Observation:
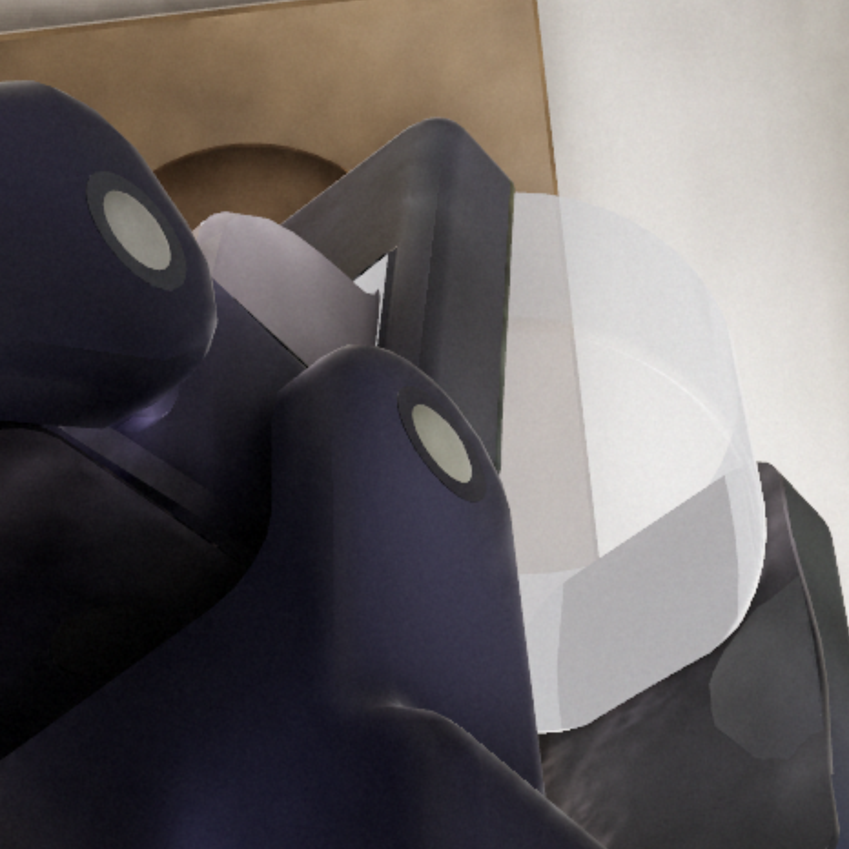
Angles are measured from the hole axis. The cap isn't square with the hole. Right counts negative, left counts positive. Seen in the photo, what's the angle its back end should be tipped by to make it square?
-12°
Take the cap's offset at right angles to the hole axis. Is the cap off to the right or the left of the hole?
It's off to the right.
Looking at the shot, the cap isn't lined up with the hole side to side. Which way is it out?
Right
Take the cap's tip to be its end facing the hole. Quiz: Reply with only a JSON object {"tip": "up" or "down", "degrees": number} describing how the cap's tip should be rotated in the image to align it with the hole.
{"tip": "down", "degrees": 20}
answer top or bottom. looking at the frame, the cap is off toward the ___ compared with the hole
top
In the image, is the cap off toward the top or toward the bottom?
Top
